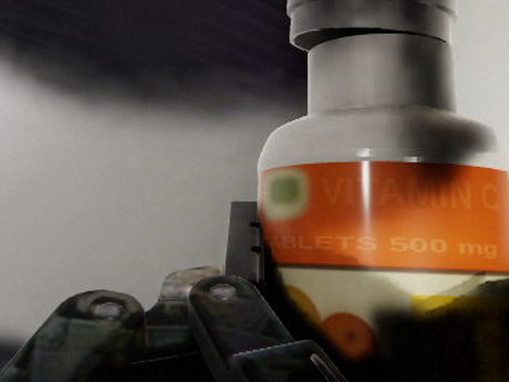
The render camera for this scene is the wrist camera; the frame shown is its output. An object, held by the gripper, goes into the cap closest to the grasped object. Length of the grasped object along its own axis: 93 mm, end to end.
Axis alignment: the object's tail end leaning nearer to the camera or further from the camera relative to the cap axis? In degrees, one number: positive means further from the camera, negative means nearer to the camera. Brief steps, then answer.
If it were straight, the object would be seen about 79° from end-on
It's seen about 74° from end-on
Its tail end leans 79 - 74 = 5° nearer to the camera, so its leading end points further from the camera
Answer: -5
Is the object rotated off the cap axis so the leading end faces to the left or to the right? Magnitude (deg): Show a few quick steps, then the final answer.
Leading end at [379, 55]
50 mm back along its center line: [386, 284]
If it were straight, that would be at [369, 281]
The difference has a component of 17.0 px to the right
At about 4.83 px/mm, that's 17.0 / 4.83 = 3.5 mm
Its tail end leans asin(3.5 / 50) = 4° that way, so its leading end points to the left
Answer: 4 degrees left
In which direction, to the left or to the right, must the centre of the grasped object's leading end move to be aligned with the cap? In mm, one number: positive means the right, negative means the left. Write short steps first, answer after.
Leading end at [379, 55], cap at [368, 45]
Gap along the axis ≈ 2.9 mm
Pushed straight in, it lands at [380, 43]
Its miss has a component of 11.4 px to the right
Scale that way ≈ 4.38 px/mm
Offset = 11.4 / 4.38 = 2.6 mm
Answer: -2.6
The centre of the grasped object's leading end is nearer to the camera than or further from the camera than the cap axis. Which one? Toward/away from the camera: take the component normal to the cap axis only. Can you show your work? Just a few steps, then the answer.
Leading end at [379, 55], cap at [368, 45]
Gap along the axis ≈ 2.9 mm
Pushed straight in, it lands at [380, 43]
Its miss has a component of 2.5 px nearer to the camera
Scale that way ≈ 0.9 px/mm
Offset = 2.5 / 0.9 = 2.8 mm
Answer: nearer
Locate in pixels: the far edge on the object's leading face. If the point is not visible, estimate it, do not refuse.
[378, 73]
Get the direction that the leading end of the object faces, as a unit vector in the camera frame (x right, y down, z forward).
[0.04, -0.96, 0.29]
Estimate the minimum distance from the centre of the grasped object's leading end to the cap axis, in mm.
3.8
